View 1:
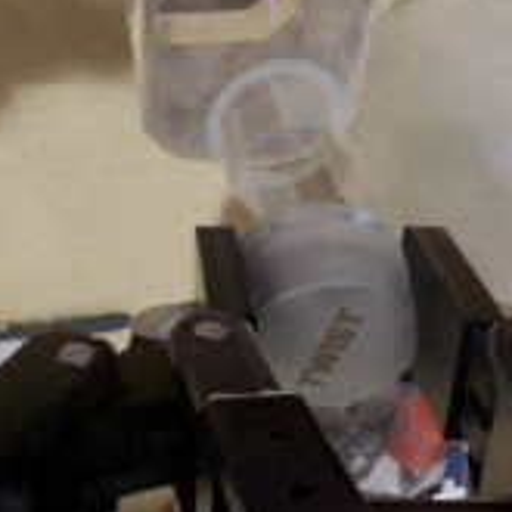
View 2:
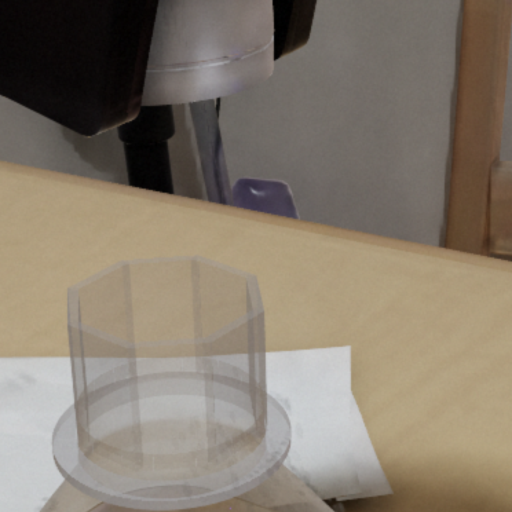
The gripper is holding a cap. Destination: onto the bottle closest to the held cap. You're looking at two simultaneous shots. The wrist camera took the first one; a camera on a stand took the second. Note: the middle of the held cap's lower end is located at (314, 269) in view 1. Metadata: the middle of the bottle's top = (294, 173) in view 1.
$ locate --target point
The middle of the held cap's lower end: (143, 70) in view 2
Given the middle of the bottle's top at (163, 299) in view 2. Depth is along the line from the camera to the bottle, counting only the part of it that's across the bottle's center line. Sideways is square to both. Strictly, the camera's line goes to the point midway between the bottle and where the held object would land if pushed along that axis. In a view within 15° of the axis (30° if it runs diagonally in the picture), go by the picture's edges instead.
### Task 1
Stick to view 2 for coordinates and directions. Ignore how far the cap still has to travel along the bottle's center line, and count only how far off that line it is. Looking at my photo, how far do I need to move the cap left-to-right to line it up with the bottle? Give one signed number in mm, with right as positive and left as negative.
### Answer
+0.9 mm

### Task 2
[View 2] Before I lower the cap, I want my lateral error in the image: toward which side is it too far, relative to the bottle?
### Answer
The left.

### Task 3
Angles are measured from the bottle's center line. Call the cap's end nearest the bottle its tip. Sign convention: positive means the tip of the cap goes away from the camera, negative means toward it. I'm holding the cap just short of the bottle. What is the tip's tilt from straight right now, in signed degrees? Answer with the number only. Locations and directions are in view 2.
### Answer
-5

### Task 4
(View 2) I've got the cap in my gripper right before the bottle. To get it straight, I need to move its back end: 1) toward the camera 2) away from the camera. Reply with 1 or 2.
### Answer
1

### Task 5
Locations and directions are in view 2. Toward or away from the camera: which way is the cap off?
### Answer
Away from the camera

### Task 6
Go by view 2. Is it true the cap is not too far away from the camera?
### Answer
No

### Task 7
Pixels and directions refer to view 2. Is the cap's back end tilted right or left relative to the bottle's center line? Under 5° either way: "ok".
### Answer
ok
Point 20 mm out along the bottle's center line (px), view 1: (314, 228)
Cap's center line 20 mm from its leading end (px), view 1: (329, 344)
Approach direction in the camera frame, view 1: [-0.04, -0.63, 0.78]
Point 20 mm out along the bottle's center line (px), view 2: (155, 154)
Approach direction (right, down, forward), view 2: [0.04, 0.89, 0.46]
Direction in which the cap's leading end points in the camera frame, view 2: [0.02, 0.92, 0.39]
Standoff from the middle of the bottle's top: 30.0 mm
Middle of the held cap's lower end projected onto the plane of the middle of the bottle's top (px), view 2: (156, 289)
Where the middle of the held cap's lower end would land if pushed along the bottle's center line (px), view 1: (284, 183)

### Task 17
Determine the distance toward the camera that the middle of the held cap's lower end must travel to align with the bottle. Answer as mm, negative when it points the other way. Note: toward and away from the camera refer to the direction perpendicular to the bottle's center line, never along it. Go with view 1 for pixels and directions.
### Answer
1.6
